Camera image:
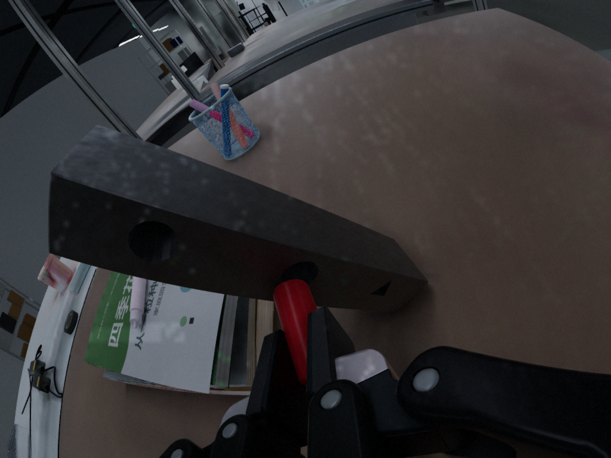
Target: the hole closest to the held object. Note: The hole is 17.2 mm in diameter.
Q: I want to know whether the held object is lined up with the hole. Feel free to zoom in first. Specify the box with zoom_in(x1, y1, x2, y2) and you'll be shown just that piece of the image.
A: zoom_in(220, 210, 340, 330)
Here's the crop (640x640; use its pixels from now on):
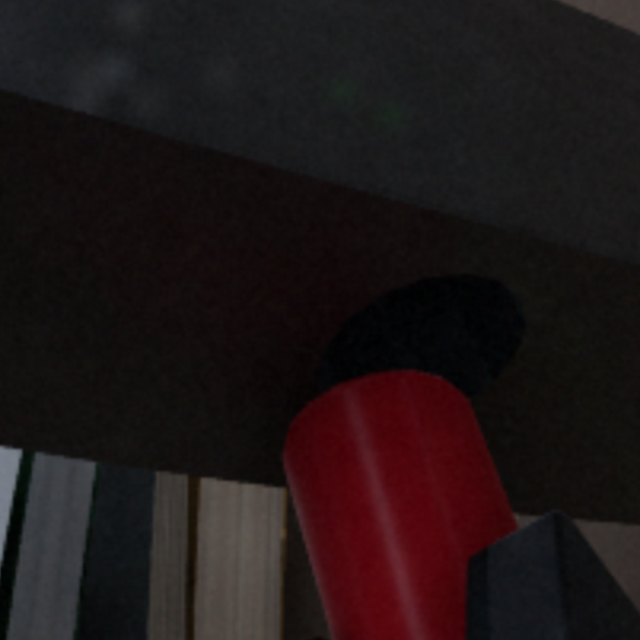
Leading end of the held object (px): x=373, y=423
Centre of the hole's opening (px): x=424, y=352
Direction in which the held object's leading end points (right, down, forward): [-0.29, -0.64, 0.71]
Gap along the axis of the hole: 4.4 mm
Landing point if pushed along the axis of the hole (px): x=356, y=381

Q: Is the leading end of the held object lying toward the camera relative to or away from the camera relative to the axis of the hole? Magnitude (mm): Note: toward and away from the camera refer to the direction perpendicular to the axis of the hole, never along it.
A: 0.0 mm

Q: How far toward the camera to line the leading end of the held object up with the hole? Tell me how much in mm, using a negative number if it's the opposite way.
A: 0.0

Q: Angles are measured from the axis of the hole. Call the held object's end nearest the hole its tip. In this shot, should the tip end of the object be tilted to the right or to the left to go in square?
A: It should be tilted to the left.
